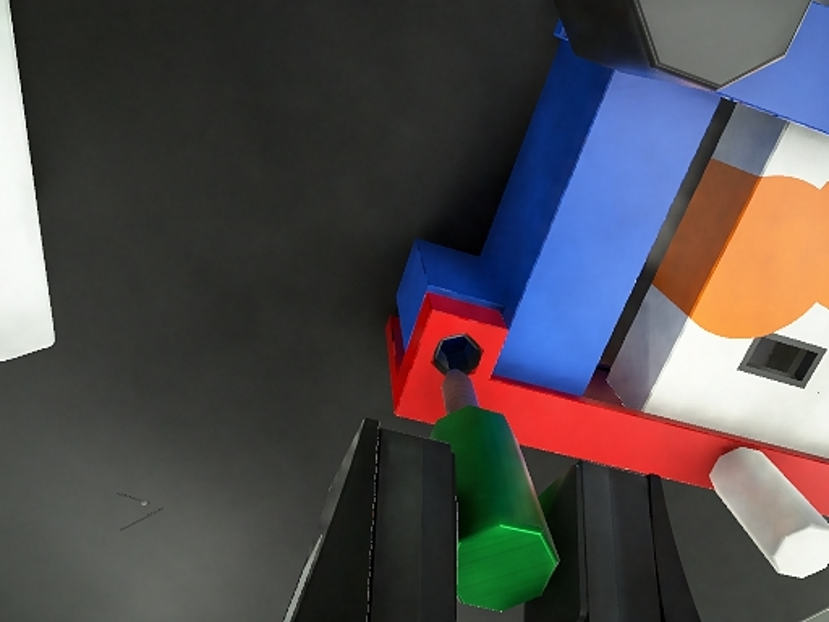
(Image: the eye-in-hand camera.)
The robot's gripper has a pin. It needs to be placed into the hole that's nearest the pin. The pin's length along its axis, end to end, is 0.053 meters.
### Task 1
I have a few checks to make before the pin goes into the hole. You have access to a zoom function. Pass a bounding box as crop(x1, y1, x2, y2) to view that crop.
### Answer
crop(360, 280, 550, 470)
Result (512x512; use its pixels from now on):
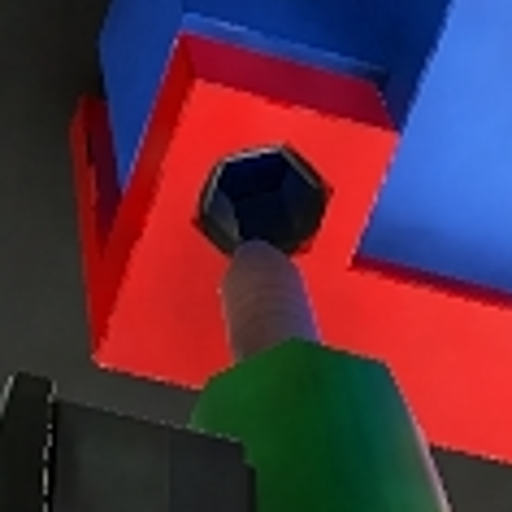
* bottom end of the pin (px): [254, 255]
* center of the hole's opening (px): [263, 205]
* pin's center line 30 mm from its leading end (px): [311, 496]
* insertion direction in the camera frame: [-0.08, -0.39, 0.92]
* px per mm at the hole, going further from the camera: 12.3
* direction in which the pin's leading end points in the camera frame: [-0.06, -0.38, 0.92]
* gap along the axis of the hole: 2 mm
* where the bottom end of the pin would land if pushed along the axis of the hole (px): [251, 245]
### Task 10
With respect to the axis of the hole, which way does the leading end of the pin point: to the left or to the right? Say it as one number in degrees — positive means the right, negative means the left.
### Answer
1
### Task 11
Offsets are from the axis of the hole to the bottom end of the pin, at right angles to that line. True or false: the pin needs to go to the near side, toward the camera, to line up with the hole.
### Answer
True
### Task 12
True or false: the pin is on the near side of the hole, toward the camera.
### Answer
False
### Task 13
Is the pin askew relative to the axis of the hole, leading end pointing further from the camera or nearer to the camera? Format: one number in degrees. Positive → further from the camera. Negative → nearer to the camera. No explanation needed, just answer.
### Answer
1
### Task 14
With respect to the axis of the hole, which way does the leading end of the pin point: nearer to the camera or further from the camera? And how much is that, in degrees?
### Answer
further, 1 degree
